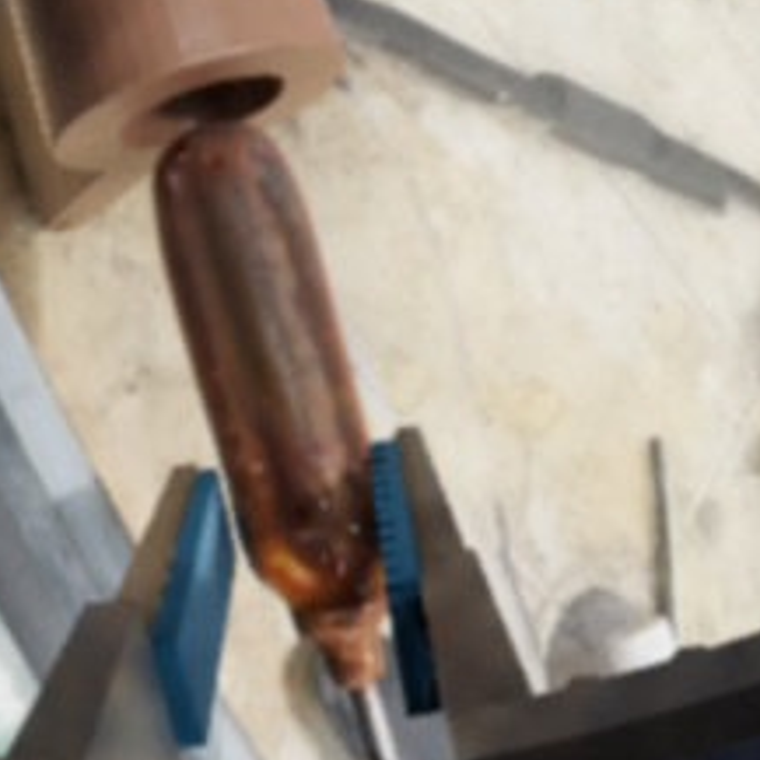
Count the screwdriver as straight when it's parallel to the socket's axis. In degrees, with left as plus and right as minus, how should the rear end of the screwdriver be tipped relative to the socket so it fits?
-3°
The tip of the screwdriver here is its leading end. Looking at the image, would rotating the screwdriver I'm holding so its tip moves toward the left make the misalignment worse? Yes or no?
No
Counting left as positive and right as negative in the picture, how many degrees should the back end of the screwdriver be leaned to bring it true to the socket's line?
-3°
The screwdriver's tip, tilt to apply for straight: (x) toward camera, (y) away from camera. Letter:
x
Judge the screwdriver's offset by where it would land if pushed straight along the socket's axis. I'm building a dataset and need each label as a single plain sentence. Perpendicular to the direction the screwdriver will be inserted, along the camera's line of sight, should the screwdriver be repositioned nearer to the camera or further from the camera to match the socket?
It should be repositioned nearer to the camera.
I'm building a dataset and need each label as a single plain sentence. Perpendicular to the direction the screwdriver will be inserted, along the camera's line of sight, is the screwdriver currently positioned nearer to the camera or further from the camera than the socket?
It is positioned further from the camera.
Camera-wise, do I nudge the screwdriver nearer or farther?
nearer
